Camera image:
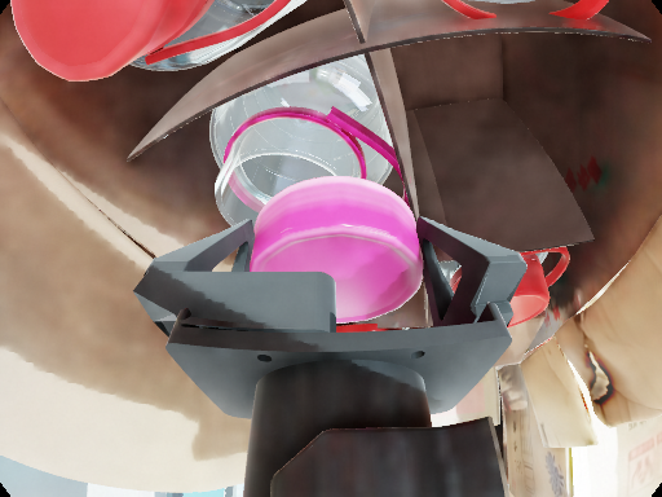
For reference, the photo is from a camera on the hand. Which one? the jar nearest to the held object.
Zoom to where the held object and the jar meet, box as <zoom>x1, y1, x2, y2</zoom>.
<zoom>110, 50, 460, 400</zoom>
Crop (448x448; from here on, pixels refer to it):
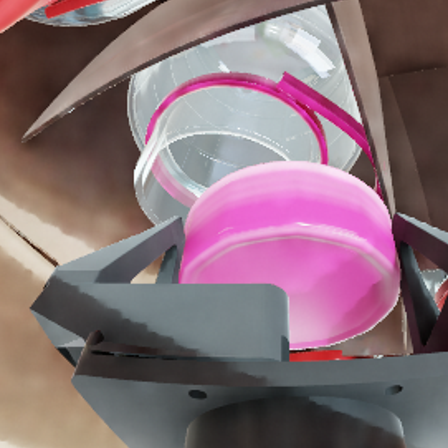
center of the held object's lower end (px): [288, 245]
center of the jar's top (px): [223, 204]
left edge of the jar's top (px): [134, 192]
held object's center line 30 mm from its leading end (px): [289, 293]
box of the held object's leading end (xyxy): [185, 160, 391, 301]
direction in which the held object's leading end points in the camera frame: [-0.01, -0.77, 0.64]
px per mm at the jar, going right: 1.9
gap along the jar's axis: 11.3 mm
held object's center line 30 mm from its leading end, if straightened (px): [284, 296]
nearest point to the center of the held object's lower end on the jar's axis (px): [219, 221]
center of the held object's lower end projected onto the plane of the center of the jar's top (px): [289, 228]

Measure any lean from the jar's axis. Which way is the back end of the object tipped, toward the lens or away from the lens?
Toward the lens

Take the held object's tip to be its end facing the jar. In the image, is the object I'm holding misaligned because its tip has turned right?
No

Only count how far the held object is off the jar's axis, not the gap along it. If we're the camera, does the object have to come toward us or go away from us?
toward us

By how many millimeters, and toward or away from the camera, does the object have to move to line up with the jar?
11.6 mm toward the camera.
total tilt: 7°
